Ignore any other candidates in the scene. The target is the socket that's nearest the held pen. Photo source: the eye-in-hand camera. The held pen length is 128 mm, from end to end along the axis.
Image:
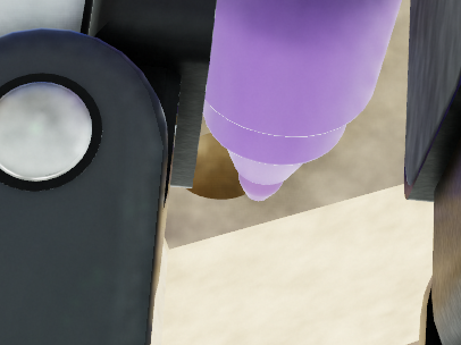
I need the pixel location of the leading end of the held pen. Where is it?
[257, 194]

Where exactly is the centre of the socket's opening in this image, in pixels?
[218, 166]

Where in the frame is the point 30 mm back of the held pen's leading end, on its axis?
[288, 41]

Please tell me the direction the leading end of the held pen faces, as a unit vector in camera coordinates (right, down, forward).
[-0.16, 0.61, 0.78]

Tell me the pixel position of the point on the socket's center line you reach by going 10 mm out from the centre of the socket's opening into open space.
[224, 102]

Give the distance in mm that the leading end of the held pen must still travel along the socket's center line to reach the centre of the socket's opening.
4.6 mm

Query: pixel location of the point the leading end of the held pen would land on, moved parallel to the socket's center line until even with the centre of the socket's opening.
[253, 222]

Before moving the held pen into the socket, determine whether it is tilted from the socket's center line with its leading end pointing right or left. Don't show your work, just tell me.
Left

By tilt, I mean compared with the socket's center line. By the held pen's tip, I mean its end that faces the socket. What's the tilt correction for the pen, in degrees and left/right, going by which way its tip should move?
2° right

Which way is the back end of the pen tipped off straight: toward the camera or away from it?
The back end is tipped toward the camera.

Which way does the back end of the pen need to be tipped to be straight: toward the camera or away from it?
The back end needs to be tipped away from the camera.

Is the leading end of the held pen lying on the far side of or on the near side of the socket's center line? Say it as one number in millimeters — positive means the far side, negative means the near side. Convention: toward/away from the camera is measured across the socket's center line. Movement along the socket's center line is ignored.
-6.5
